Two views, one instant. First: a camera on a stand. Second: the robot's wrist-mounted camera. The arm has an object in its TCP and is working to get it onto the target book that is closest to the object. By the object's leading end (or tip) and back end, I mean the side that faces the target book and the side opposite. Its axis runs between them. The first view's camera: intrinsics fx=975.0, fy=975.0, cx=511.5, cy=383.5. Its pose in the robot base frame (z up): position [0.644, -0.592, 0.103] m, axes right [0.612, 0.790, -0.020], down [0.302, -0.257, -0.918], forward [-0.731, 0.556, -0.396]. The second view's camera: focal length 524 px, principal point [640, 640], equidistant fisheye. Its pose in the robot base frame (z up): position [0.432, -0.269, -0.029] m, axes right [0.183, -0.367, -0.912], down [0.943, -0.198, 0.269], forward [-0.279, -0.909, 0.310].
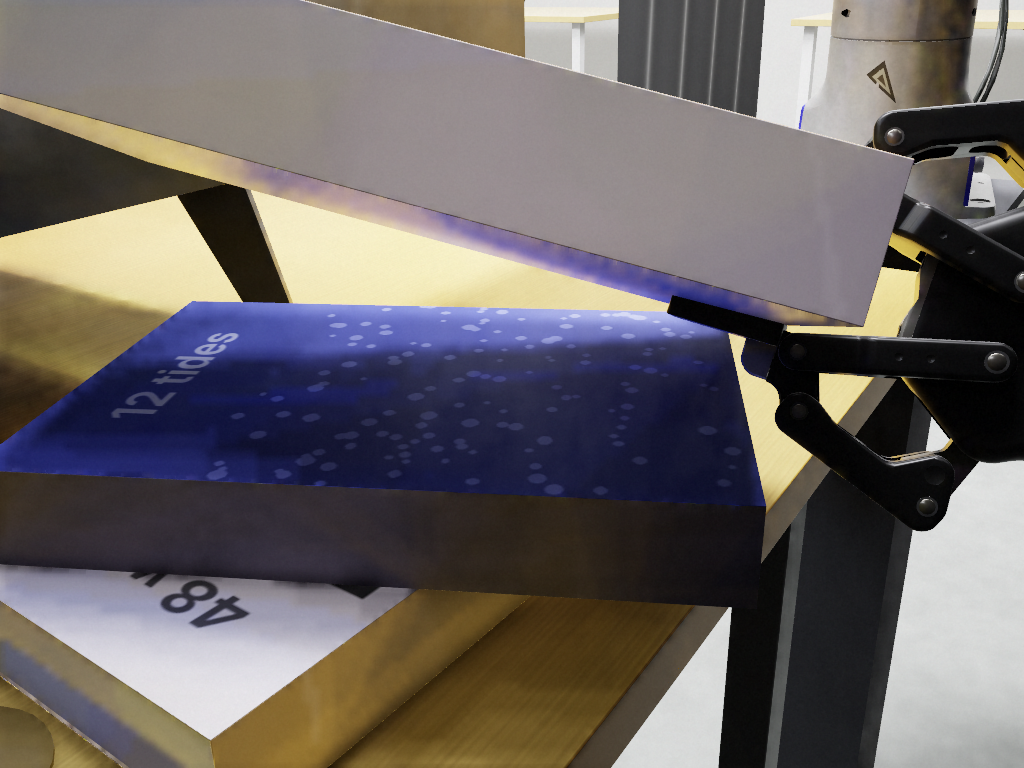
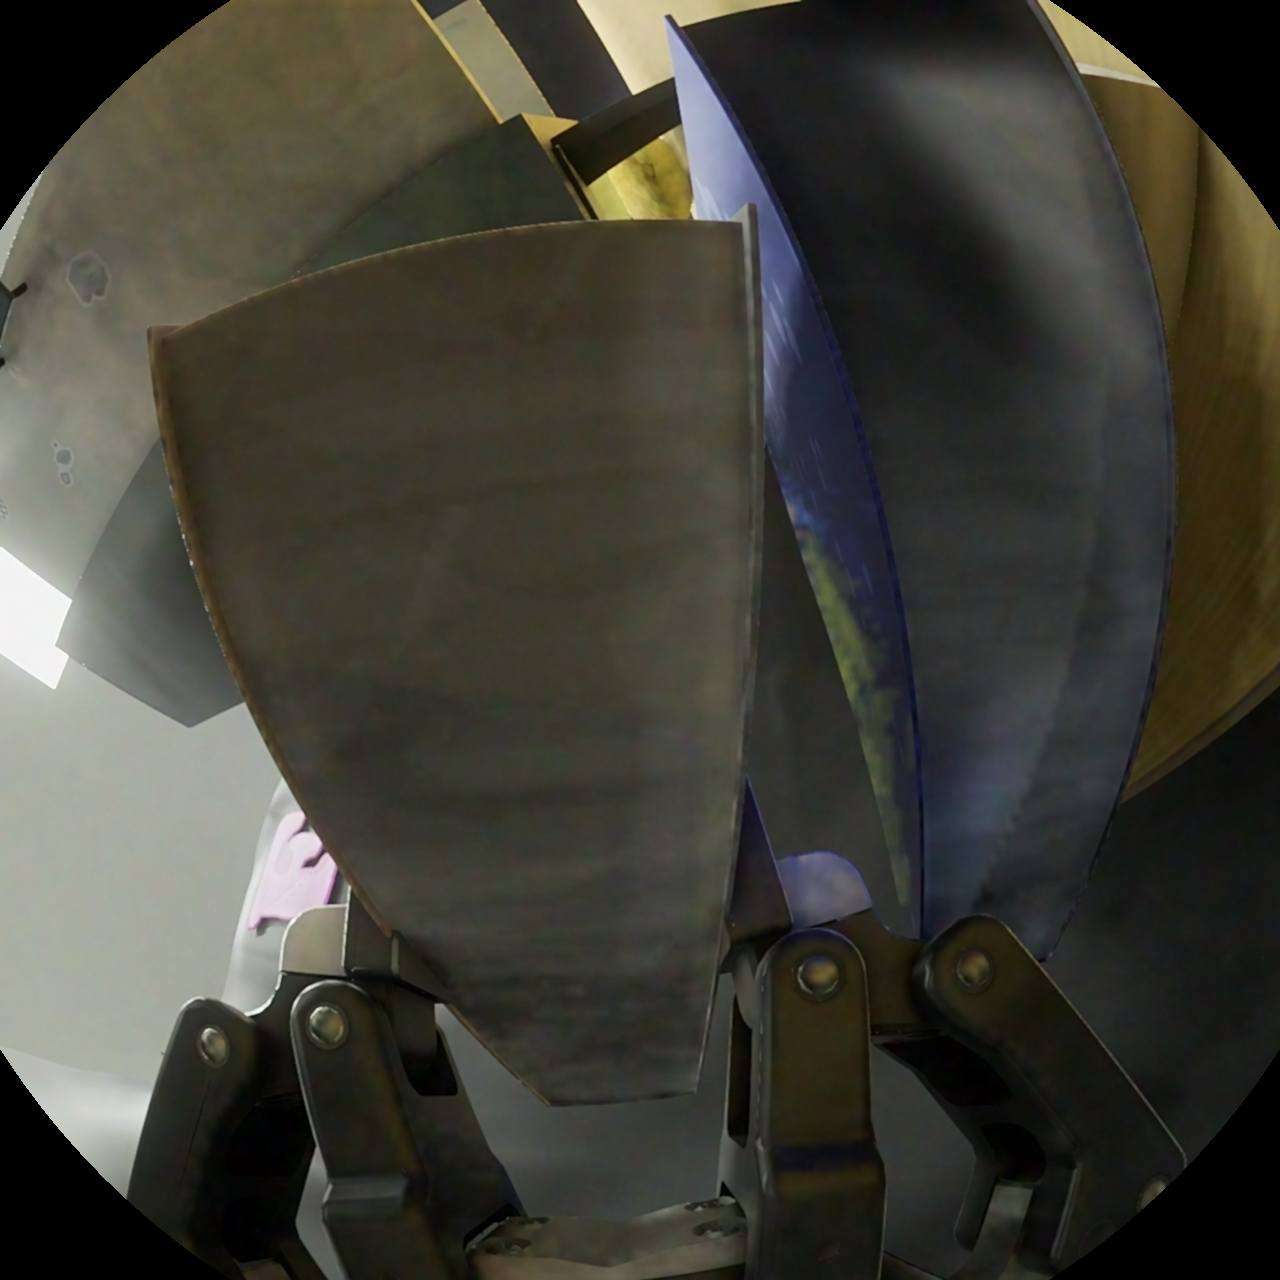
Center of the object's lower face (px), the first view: [404, 221]
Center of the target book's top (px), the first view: [408, 378]
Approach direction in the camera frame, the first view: [0.02, 0.92, 0.40]
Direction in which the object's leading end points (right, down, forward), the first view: [-0.26, 0.96, 0.08]
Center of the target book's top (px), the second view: [796, 500]
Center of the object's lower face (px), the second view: [630, 601]
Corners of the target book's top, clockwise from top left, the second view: [659, 10], [805, 569], [915, 1002], [705, 292]
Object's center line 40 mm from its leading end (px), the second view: [514, 613]
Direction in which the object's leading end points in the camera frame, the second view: [0.99, -0.10, 0.07]
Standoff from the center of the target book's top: 63 mm
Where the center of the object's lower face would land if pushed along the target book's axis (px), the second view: [810, 545]
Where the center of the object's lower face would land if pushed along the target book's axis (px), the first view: [415, 393]
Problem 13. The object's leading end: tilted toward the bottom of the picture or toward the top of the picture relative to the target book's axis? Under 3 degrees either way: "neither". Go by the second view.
Down
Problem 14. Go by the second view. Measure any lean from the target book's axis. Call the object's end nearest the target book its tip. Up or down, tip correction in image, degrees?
Up 13°
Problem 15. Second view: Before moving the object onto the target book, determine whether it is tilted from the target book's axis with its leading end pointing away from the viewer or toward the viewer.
Away
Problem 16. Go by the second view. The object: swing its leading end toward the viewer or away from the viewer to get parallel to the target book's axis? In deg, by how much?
Toward, 21 degrees
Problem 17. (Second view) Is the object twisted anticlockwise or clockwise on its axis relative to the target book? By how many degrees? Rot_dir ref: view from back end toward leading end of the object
Anticlockwise, 1 degree
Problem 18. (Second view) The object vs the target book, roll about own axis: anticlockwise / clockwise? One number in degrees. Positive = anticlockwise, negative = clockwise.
1
